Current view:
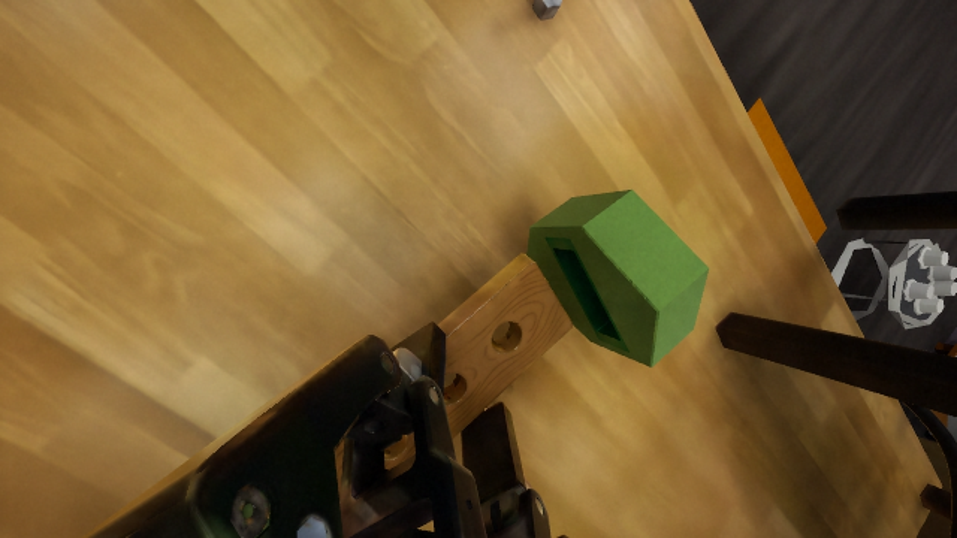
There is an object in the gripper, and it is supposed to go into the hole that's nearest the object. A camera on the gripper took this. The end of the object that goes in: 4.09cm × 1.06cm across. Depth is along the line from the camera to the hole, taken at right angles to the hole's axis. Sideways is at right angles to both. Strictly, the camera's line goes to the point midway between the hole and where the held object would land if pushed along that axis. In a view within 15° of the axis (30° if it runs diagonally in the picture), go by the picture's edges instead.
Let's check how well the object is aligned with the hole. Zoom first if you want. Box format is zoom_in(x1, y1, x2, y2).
zoom_in(180, 68, 650, 538)
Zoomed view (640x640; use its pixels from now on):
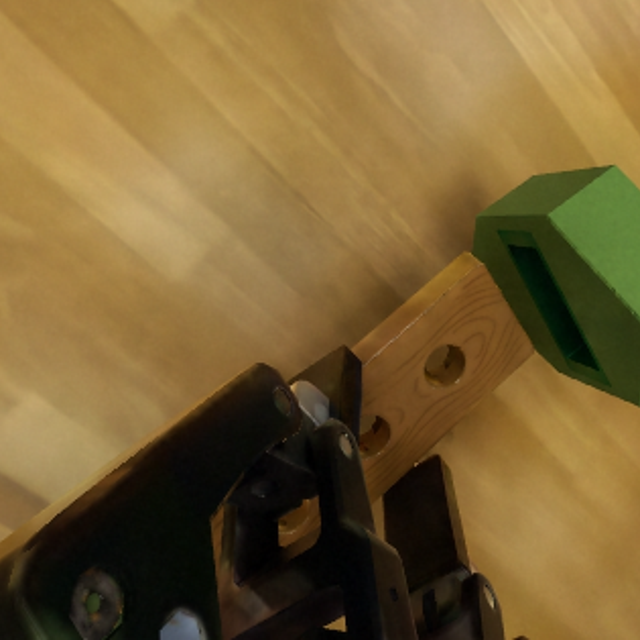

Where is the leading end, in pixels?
(505, 299)

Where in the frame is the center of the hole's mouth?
(553, 307)

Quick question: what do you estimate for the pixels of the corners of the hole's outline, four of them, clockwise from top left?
(507, 244), (537, 247), (600, 371), (567, 358)

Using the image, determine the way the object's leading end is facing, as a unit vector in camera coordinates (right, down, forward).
[0.75, -0.64, 0.16]

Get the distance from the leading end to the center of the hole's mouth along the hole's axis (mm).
11.3 mm

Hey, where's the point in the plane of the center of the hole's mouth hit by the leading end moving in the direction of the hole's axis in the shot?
(531, 279)

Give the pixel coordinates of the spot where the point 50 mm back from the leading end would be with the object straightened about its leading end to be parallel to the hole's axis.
(377, 398)

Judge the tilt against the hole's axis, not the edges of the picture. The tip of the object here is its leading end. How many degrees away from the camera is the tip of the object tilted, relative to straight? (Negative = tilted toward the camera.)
-6°

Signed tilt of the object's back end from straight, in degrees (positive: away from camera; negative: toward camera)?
+6°

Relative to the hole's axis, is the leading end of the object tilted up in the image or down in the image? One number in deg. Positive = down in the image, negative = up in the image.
-4

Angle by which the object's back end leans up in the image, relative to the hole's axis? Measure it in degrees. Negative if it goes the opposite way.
-4

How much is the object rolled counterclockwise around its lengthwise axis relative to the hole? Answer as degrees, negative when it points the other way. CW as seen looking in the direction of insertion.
-13

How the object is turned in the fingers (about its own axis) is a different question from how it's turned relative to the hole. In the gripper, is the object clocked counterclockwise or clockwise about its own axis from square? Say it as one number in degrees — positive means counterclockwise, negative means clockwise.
-9

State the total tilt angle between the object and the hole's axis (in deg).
7°
